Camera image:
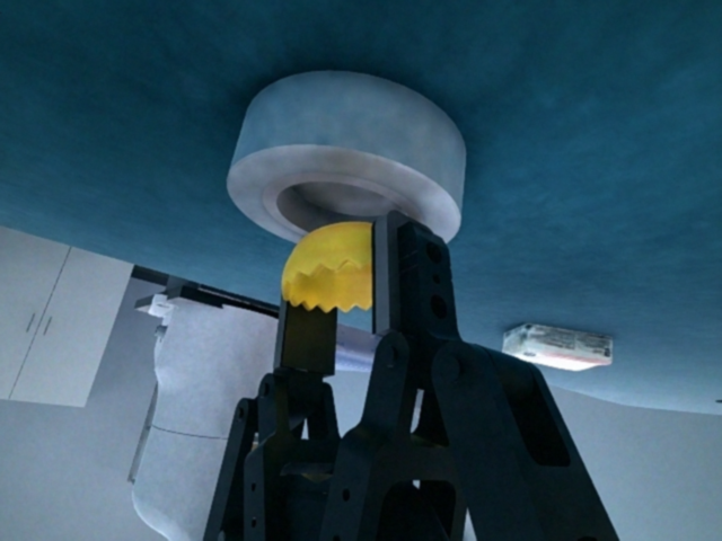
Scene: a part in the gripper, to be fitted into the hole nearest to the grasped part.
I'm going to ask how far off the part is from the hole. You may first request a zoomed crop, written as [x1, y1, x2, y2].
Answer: [210, 110, 470, 370]
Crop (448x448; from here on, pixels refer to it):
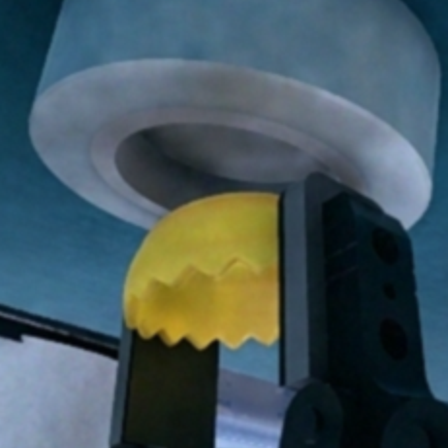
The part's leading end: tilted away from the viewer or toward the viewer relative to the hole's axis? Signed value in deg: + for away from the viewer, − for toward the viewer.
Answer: 5
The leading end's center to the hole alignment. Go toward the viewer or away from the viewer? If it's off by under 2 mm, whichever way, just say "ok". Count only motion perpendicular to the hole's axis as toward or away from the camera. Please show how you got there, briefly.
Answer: Leading end at [237, 222], hole at [229, 184]
Gap along the axis ≈ 5.6 mm
Pushed straight in, it lands at [241, 198]
Its miss has a component of 11.3 px away from the viewer
Scale that way ≈ 2.02 px/mm
Offset = 11.3 / 2.02 = 5.6 mm
=> Toward
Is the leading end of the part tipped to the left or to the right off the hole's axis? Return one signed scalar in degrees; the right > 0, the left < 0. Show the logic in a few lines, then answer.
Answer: Leading end at [237, 222]
20 mm back along its center line: [245, 313]
If it were straight, that would be at [221, 314]
The difference has a component of 23.7 px to the right
At about 5.03 px/mm, that's 23.7 / 5.03 = 4.7 mm
Its rear end leans asin(4.7 / 20) = 14° that way, so its leading end points to the left
=> -14
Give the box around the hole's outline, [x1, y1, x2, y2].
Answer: [115, 122, 343, 230]
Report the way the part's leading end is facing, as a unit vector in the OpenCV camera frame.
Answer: [-0.09, -0.92, 0.37]
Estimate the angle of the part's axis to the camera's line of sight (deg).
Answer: 64 degrees
